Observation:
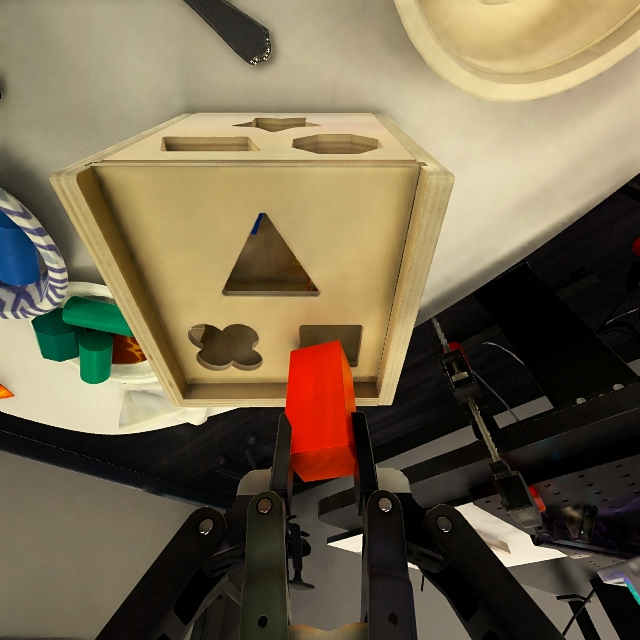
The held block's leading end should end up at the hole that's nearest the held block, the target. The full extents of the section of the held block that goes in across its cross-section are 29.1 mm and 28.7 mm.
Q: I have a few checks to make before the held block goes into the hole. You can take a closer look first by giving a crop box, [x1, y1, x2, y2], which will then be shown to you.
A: [240, 270, 470, 500]
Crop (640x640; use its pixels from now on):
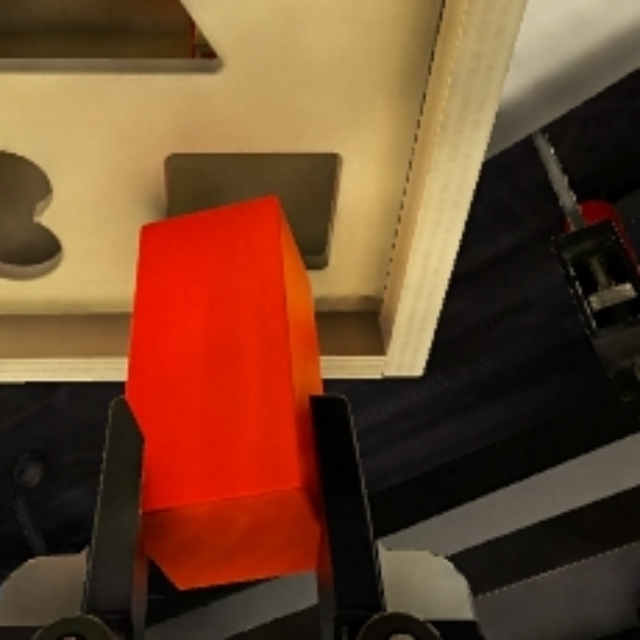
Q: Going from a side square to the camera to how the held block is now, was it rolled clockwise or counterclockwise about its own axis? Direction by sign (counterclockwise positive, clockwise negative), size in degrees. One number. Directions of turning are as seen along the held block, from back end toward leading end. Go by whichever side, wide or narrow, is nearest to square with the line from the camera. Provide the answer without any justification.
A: 16
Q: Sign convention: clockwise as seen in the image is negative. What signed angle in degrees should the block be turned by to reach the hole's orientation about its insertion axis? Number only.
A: -18
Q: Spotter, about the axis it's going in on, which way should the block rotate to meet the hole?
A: Clockwise
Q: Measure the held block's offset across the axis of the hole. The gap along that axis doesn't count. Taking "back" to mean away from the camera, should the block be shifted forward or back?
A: forward
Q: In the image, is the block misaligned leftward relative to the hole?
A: Yes
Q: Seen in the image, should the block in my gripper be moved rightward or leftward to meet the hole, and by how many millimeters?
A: Rightward, 5.1 mm
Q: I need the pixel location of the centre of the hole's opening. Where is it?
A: (251, 215)
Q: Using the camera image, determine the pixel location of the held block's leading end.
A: (228, 253)
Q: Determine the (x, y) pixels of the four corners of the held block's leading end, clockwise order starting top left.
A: (139, 223), (276, 191), (311, 282), (186, 308)
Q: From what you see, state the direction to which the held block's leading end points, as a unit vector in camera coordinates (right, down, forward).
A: [-0.02, -0.65, 0.76]
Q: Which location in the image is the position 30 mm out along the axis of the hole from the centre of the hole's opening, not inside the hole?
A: (257, 335)
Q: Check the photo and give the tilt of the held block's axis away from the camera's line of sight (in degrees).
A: 48
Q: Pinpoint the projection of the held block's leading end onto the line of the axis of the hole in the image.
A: (252, 231)
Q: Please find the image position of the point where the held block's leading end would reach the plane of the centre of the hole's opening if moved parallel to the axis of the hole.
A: (228, 238)
